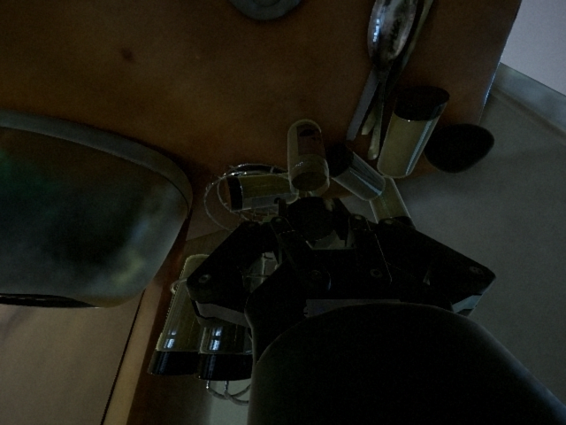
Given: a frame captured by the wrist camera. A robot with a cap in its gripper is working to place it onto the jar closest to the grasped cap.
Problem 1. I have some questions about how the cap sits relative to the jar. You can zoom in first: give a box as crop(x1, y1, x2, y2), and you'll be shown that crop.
crop(260, 140, 370, 250)
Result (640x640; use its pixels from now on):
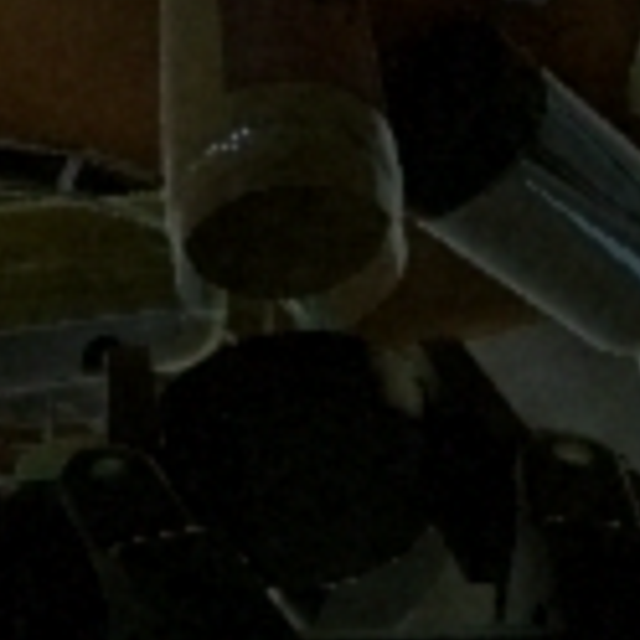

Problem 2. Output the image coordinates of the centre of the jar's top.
(285, 232)

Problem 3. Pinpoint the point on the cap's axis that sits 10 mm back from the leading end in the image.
(295, 485)

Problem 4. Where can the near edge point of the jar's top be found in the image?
(277, 152)

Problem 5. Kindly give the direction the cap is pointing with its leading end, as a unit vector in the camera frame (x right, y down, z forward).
[-0.02, -0.71, 0.70]

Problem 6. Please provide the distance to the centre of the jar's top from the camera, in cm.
19.7 cm

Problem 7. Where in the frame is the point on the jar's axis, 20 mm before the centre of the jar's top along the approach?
(294, 318)

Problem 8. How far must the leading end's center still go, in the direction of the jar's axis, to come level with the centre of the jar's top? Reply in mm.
45.0 mm

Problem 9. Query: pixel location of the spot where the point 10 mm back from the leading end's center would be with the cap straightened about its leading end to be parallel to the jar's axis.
(293, 492)

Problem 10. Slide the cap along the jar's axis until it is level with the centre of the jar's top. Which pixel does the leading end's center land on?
(267, 227)

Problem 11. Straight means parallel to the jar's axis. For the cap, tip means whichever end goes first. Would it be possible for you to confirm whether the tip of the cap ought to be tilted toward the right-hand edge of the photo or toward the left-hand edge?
It ought to be tilted toward the right-hand edge.

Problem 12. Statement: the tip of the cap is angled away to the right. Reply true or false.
false

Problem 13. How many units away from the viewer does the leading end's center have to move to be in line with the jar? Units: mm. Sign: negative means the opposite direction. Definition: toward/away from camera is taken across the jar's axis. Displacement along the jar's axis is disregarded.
1.9

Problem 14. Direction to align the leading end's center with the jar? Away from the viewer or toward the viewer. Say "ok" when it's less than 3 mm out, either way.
ok

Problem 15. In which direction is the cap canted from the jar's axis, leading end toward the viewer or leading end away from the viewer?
away

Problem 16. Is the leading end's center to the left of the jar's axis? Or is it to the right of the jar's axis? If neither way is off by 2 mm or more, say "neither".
left

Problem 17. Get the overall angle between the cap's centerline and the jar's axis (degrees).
10°
